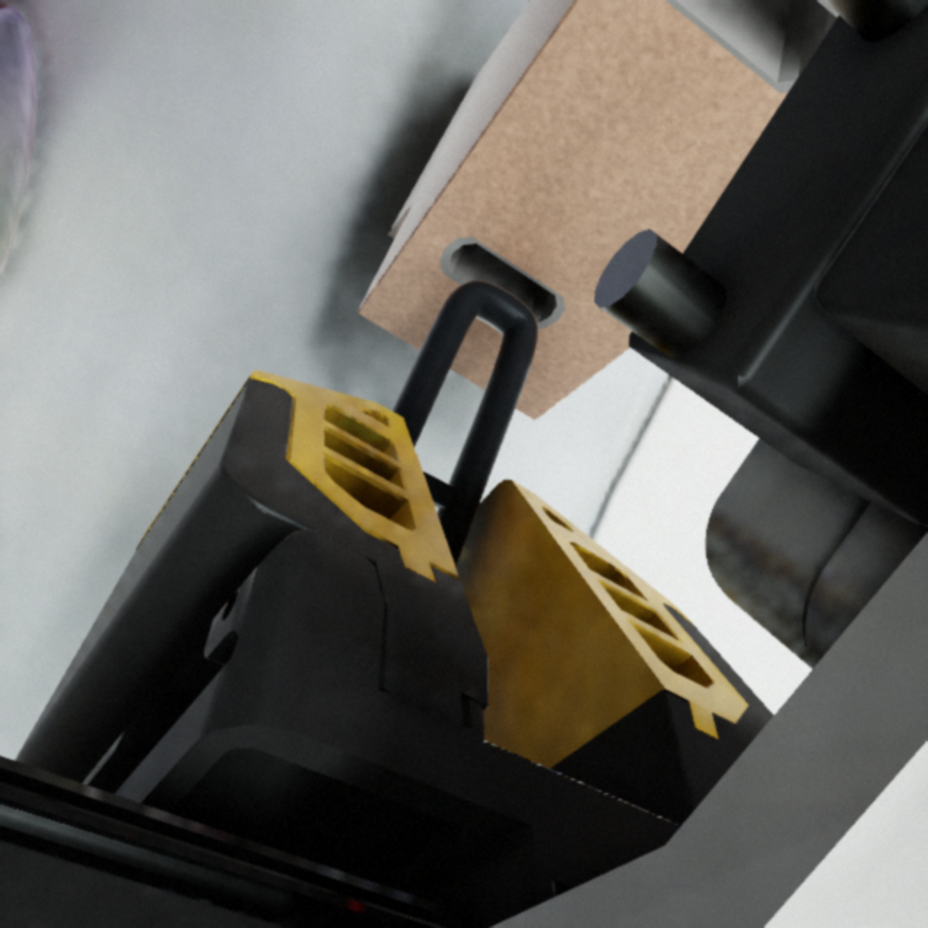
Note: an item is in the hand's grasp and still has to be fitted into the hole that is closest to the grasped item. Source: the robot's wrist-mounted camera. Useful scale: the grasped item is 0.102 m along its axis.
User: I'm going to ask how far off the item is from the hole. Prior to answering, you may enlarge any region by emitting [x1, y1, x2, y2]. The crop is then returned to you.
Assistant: [280, 110, 710, 540]
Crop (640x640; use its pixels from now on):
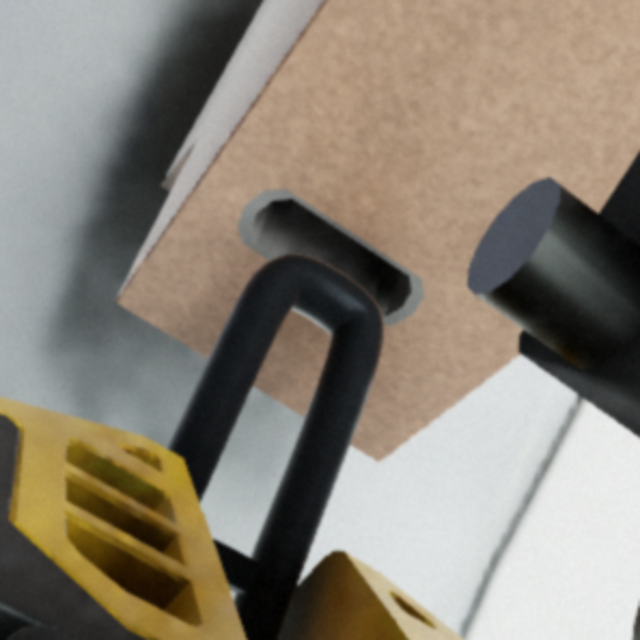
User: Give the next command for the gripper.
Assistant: Swing the item's rear end 13° to the near side, pivoting on its leading end. Shift the item 1 mm left and 2 mm to the far side. Then slide it straight in.
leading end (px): [332, 274]
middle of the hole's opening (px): [330, 260]
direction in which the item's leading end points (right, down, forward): [0.36, -0.88, 0.32]
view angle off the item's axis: 60°
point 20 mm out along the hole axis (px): [286, 374]
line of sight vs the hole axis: 46°
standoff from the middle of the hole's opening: 4 mm
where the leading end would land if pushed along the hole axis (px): [340, 253]
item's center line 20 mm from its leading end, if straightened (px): [286, 391]
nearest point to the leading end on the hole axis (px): [322, 281]
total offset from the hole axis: 2 mm
